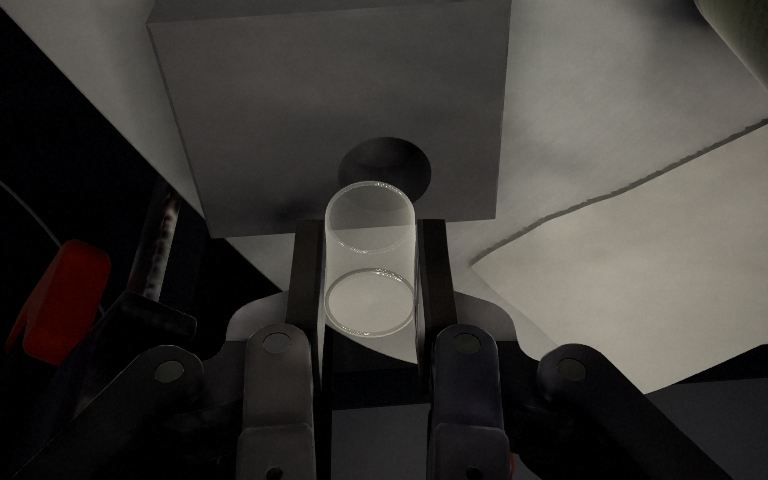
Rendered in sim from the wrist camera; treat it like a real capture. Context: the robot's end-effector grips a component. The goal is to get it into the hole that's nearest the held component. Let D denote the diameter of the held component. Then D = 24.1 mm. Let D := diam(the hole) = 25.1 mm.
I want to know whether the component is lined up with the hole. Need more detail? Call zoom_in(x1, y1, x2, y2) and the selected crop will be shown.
zoom_in(270, 60, 530, 320)
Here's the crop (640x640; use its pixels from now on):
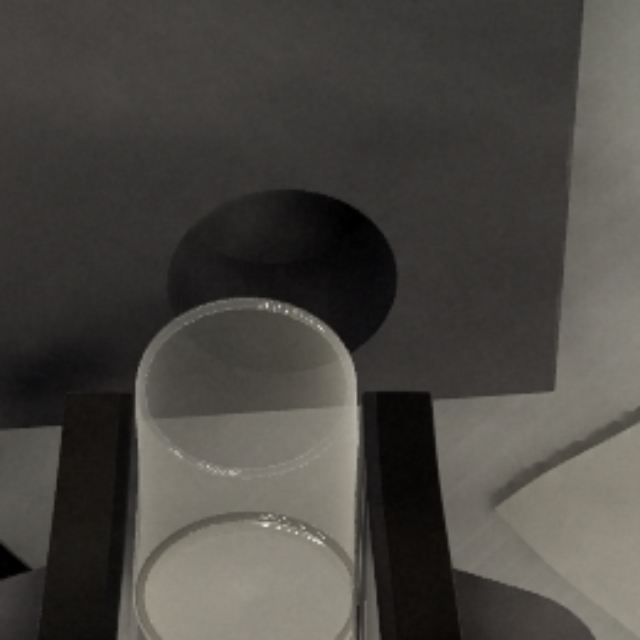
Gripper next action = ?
Tilt the component's tail end 4.8° away from the viewer, pivoting on its leading end. Shift the component 4.6 mm to the right and 8.7 mm toward the viewer. Then slide it straight in.
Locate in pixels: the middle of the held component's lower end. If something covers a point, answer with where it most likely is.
(246, 388)
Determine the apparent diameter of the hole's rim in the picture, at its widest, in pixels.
231 px
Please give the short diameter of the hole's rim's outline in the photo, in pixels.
183 px
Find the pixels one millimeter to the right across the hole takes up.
9.2
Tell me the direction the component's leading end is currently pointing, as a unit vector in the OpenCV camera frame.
[-0.03, -0.62, 0.78]
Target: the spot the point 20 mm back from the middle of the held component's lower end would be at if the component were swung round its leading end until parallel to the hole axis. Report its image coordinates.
(252, 519)
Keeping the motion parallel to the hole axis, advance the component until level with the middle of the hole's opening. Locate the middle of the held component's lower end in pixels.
(244, 349)
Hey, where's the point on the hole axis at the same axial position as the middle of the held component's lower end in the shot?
(285, 324)
